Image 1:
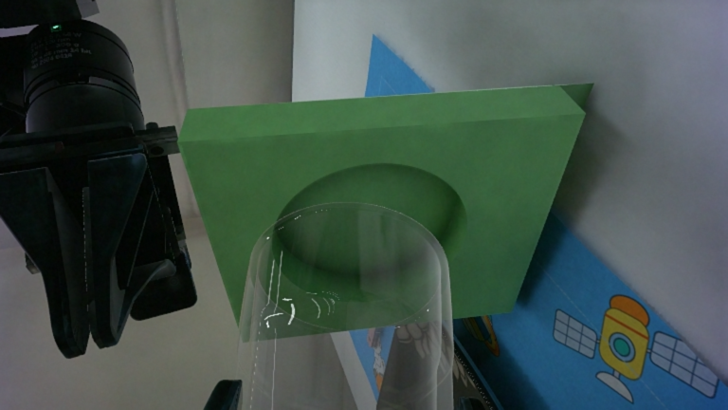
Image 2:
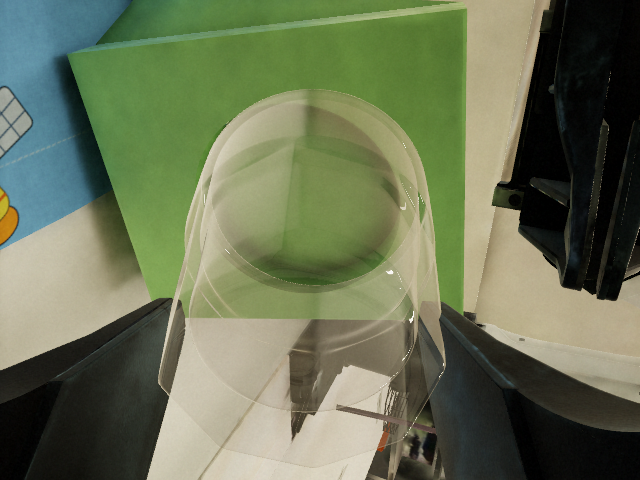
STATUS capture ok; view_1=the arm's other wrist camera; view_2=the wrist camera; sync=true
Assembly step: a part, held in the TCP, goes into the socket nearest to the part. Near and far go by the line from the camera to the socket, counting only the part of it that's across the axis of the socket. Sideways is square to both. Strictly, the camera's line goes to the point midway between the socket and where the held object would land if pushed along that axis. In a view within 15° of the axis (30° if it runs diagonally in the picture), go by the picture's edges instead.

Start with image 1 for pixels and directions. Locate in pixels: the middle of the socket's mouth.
x=371, y=242

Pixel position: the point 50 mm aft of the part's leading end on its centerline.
x=343, y=387

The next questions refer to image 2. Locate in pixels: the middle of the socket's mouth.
x=295, y=207

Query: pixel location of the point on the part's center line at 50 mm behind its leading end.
x=307, y=274

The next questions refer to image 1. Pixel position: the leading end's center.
x=349, y=275

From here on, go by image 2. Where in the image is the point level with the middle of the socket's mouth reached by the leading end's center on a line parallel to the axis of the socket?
x=318, y=188

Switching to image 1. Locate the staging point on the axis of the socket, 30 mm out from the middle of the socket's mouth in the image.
x=382, y=298

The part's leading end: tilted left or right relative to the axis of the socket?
right

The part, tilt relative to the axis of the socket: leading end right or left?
right

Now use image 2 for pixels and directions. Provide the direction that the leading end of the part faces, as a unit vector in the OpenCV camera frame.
[0.03, -0.51, 0.86]

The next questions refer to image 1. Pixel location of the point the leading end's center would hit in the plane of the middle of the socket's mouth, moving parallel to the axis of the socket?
x=346, y=257

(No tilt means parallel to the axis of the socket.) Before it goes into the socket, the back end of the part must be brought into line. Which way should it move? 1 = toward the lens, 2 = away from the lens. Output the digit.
2

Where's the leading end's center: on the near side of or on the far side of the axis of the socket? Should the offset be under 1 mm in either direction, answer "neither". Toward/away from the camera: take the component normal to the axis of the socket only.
far side

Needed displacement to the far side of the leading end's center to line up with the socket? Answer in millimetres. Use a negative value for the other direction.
-7

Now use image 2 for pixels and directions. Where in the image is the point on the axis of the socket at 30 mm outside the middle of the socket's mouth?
x=277, y=244

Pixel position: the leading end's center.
x=314, y=200

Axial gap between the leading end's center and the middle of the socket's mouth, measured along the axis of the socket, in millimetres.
11 mm

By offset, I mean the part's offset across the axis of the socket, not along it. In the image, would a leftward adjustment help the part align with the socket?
Yes

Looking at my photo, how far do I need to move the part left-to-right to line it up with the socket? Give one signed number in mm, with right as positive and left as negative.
-6 mm
